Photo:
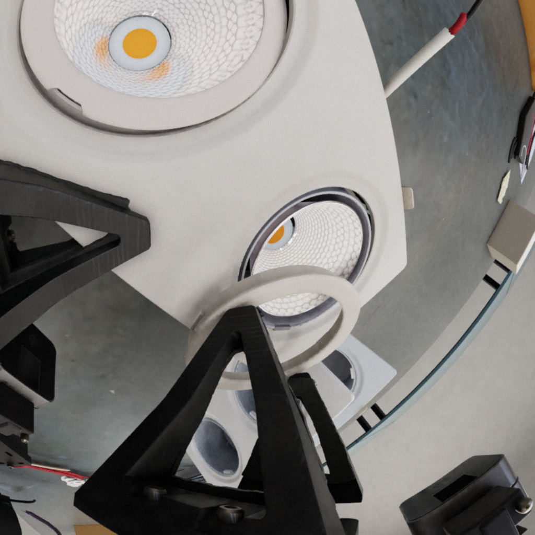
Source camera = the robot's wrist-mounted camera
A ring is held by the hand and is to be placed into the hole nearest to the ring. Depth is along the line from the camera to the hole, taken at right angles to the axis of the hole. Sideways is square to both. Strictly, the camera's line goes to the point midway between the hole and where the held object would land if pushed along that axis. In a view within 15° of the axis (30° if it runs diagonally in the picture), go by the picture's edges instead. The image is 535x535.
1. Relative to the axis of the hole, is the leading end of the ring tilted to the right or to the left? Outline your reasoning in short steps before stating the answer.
Leading end at [272, 329]
10 mm back along its center line: [279, 346]
If it were straight, that would be at [282, 344]
The difference has a component of 3.2 px to the left
At about 2.16 px/mm, that's 3.2 / 2.16 = 1.5 mm
Its back end leans asin(1.5 / 10) = 9° that way, so its leading end points to the right
Answer: Right
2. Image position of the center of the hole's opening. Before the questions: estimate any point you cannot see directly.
[318, 269]
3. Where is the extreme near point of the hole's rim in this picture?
[275, 198]
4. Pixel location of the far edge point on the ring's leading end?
[302, 353]
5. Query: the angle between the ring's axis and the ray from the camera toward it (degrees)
58
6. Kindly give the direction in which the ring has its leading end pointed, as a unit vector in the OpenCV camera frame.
[-0.33, -0.63, 0.70]
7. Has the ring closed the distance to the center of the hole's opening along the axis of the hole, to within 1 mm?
No
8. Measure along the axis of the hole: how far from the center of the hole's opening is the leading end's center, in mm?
12.7 mm
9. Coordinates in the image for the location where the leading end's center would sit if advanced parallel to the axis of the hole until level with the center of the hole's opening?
[260, 312]
